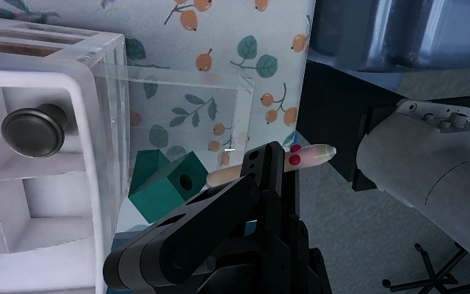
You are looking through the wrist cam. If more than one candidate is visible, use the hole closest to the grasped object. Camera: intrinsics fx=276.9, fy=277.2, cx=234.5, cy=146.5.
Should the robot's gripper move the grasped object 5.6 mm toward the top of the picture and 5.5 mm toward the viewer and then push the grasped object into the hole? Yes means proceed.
No. Tilt the grasped object's rear end 8 degrees toward the top of the picture and 7 degrees away from the viewer, pivoting on its leading end. Then make that move, and guide it straight in.
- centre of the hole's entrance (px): (186, 182)
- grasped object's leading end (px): (208, 180)
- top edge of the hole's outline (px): (182, 174)
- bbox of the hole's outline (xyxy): [179, 174, 192, 190]
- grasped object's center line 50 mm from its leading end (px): (267, 166)
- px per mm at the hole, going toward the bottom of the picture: 1.4
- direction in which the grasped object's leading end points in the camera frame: [-0.77, 0.24, 0.59]
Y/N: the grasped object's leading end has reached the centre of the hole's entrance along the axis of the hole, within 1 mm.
no
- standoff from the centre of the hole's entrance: 14.8 mm
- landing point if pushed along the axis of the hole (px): (193, 187)
